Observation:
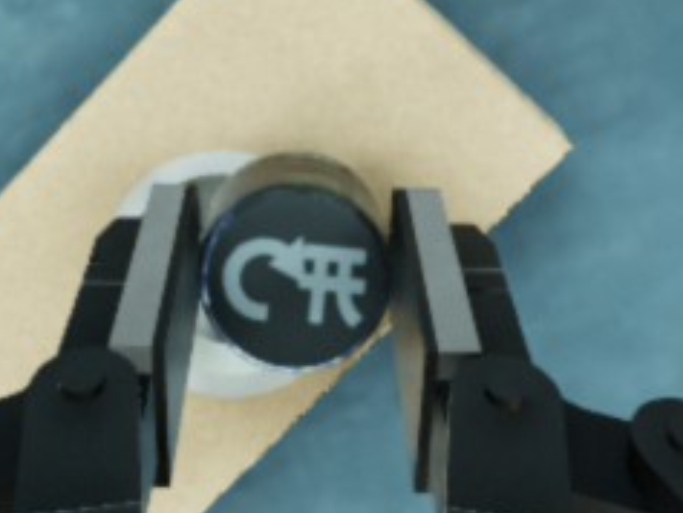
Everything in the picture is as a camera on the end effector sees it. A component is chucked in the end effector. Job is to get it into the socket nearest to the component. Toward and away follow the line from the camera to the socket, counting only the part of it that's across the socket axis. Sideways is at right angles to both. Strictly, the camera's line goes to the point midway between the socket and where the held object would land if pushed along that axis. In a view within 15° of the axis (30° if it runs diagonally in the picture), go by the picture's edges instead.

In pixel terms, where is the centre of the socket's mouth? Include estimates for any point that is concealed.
[224, 274]
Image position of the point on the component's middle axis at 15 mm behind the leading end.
[294, 272]
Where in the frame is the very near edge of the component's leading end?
[332, 156]
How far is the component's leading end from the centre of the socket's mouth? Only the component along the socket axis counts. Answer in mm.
3 mm
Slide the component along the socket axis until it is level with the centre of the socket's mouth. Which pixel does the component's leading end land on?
[297, 233]
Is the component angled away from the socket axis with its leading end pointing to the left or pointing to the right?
left
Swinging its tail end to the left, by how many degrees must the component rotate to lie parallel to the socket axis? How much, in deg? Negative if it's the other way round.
6
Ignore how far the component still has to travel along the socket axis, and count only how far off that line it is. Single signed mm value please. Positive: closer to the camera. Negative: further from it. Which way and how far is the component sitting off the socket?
12
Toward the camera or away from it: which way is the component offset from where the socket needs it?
Toward
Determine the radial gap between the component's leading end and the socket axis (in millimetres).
15 mm
